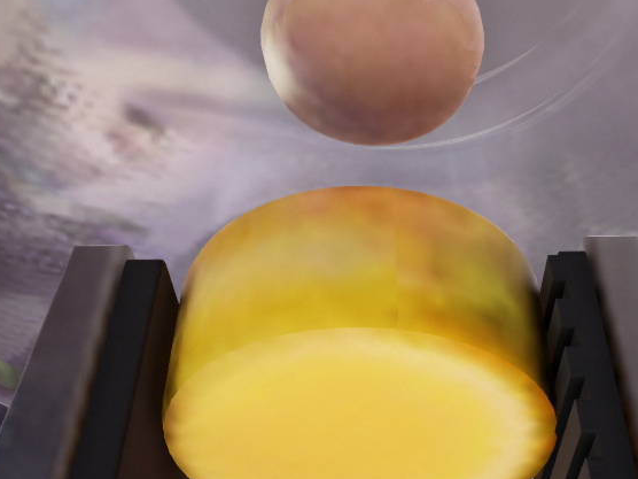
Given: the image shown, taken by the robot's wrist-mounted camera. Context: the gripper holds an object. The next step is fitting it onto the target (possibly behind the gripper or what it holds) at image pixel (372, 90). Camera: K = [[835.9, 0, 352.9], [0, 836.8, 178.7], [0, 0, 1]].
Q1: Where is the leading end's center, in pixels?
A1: (359, 305)
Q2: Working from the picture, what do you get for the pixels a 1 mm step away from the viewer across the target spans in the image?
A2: 7.1
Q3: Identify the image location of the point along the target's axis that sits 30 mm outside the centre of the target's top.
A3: (362, 344)
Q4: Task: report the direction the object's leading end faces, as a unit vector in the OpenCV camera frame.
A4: [0.03, -0.68, 0.74]
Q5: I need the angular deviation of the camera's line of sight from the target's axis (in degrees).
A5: 43
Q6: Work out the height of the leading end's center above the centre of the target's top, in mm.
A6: 22.7
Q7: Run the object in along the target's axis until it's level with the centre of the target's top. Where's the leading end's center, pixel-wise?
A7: (367, 129)
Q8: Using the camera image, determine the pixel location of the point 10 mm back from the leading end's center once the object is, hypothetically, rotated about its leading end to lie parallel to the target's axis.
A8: (355, 407)
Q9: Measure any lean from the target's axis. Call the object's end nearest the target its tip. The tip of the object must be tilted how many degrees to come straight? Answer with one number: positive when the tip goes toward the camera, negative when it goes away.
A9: +6°
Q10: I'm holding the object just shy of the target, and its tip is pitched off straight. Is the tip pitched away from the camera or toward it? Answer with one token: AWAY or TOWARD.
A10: AWAY
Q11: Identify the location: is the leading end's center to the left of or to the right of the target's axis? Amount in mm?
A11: 0.4 mm left
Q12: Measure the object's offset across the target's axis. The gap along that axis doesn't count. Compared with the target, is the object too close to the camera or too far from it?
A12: Too far
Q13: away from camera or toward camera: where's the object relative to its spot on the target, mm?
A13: away from camera, 5.7 mm
